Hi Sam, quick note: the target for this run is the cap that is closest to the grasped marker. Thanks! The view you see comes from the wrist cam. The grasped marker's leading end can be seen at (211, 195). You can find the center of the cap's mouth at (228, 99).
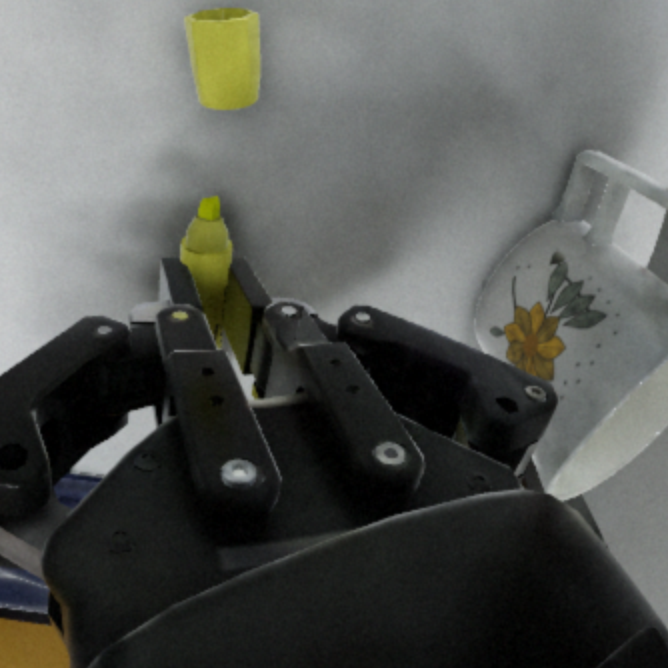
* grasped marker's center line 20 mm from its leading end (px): (207, 255)
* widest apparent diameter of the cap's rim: 54 px
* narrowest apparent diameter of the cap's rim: 19 px
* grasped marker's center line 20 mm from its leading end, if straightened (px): (214, 250)
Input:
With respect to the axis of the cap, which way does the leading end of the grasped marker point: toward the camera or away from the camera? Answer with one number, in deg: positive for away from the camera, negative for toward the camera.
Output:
9.8
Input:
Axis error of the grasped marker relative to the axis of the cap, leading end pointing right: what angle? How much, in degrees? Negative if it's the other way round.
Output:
6.6
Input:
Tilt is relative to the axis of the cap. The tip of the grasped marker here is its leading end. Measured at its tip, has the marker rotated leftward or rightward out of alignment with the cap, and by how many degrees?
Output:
Rightward, 6.6°
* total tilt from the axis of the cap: 11.7 deg
